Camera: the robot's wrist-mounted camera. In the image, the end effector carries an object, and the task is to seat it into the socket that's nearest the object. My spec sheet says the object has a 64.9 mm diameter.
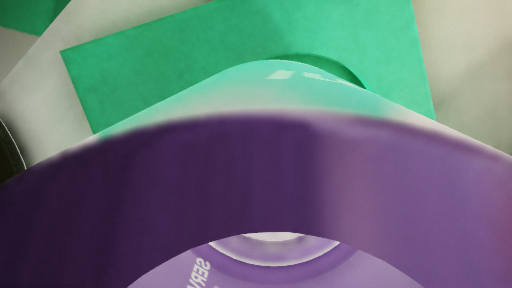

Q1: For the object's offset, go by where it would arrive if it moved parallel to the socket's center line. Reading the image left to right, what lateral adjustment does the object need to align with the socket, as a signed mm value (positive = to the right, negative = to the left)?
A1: +8.0 mm
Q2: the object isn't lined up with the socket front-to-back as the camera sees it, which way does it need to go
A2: back, away from the camera
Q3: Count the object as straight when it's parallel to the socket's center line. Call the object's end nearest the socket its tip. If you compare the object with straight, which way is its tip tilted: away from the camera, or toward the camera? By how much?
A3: Away from the camera, 3.0 degrees
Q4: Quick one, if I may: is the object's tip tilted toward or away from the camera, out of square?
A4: Away
